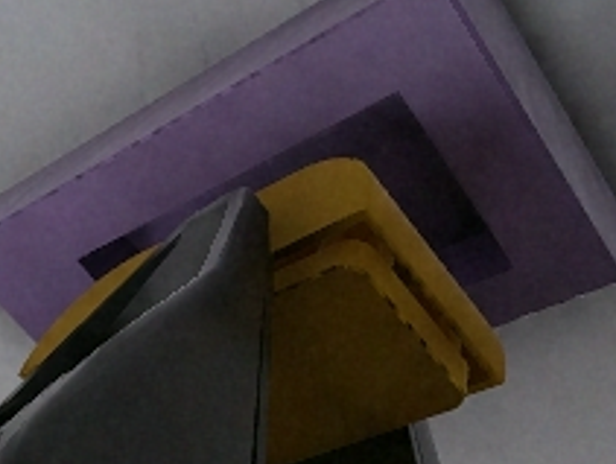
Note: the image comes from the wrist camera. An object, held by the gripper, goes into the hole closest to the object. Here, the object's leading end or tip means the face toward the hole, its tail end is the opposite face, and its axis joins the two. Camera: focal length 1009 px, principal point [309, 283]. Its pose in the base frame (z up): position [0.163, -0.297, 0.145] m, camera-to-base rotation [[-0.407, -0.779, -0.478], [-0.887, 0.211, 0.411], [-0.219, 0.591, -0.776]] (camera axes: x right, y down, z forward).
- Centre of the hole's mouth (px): [282, 263]
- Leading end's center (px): [275, 290]
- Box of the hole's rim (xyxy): [76, 90, 514, 394]
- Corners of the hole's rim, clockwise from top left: [76, 259], [398, 90], [514, 267], [195, 394]
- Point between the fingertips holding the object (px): [252, 345]
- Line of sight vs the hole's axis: 39°
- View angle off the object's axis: 43°
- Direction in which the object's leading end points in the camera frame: [0.20, -0.64, 0.74]
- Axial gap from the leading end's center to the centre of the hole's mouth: 8.7 mm
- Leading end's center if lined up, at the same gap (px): [269, 296]
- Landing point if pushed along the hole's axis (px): [289, 258]

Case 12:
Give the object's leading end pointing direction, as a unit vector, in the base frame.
[0.06, -0.01, -1.00]

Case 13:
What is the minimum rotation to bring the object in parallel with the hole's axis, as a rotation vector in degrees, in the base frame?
[1, 4, 0]

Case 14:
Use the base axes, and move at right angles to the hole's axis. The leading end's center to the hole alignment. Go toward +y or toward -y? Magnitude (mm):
+y, 1.5 mm

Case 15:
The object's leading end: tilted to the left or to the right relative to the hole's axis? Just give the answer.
Left

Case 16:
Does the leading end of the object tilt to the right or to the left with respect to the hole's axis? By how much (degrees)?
Left, 2°

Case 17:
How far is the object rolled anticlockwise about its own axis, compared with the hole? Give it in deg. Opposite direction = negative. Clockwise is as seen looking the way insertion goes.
1

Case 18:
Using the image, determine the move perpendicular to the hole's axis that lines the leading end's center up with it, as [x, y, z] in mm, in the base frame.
[-0.7, 1.5, 0.0]

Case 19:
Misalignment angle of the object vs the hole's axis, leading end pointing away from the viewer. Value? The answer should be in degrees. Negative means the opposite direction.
-3

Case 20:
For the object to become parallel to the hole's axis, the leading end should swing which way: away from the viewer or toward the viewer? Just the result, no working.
Away

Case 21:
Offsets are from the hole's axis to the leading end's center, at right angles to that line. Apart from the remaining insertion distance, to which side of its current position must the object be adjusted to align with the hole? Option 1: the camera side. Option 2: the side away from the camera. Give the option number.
2

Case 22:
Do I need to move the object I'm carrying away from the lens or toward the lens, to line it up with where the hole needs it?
I need to move it away from the lens.
